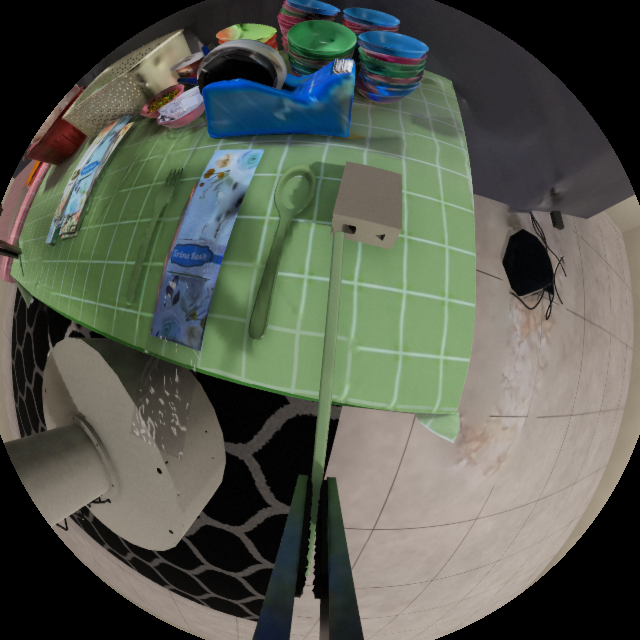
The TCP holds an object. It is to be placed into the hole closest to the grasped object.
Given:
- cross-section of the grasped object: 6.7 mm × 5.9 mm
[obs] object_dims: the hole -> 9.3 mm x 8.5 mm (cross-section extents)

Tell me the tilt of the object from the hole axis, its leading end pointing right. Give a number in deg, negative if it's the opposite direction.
-6
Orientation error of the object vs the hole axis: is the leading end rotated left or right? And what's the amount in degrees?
left, 6 degrees
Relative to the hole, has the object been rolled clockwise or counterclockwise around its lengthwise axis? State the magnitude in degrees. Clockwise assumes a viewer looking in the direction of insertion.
Unclear from this view: somewhere between 19 degrees clockwise and 17 degrees counterclockwise. A closer look or another angle would help.
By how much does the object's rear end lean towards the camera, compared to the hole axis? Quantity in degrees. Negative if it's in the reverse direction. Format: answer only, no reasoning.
4
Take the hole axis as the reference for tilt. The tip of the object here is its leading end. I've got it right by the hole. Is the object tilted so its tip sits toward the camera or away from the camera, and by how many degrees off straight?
Tip away from the camera, 4°
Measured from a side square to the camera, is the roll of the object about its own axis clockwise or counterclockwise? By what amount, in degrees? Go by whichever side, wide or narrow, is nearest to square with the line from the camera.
Can't tell exactly from this view: probably between 25 degrees clockwise and 10 degrees counterclockwise. A closer look or another angle would help.
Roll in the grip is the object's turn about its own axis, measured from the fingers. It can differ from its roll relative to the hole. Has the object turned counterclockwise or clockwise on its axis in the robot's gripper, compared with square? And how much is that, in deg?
Hard to tell from this view: somewhere between 21 degrees clockwise and 15 degrees counterclockwise. A closer look or another angle would help.
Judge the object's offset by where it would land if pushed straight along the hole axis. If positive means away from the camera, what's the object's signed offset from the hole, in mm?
-3.5 mm
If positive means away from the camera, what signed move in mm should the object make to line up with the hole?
+3.5 mm
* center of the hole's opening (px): (348,229)
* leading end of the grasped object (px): (339,233)
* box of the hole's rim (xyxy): [341, 224, 356, 234]
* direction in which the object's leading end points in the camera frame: [0.10, -0.93, 0.36]
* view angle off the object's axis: 47 degrees
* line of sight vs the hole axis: 50 degrees
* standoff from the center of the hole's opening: 8.2 mm
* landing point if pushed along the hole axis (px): (341,224)
